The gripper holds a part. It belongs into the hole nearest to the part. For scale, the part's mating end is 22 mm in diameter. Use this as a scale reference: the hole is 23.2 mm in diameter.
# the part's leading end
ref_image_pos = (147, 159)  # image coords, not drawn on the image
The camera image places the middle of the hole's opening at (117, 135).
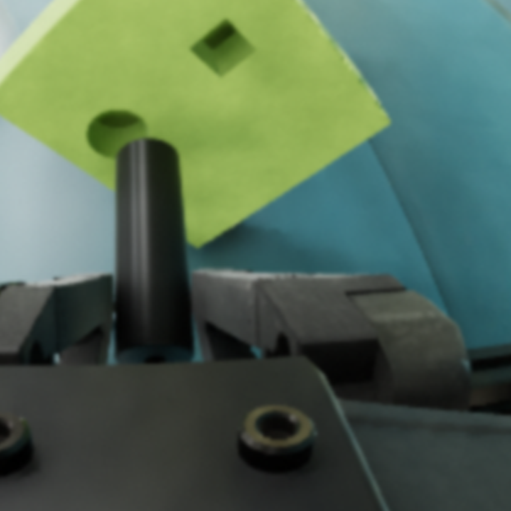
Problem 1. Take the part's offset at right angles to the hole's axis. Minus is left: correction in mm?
-10.2 mm
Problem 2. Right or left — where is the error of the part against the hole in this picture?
Right
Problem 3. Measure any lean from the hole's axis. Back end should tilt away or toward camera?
toward
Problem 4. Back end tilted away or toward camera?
away
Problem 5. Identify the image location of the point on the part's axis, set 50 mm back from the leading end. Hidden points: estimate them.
(152, 288)
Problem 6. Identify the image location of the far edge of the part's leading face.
(147, 179)
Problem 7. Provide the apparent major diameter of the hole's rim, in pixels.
63 px
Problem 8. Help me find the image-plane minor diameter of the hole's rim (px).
49 px
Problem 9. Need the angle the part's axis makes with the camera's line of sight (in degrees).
48 deg
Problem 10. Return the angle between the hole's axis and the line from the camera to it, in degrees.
38 deg
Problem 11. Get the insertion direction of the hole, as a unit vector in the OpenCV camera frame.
[0.00, -0.76, 0.65]
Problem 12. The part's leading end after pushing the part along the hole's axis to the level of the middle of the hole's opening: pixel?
(145, 127)
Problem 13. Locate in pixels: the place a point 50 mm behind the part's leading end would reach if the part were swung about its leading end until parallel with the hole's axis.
(154, 275)
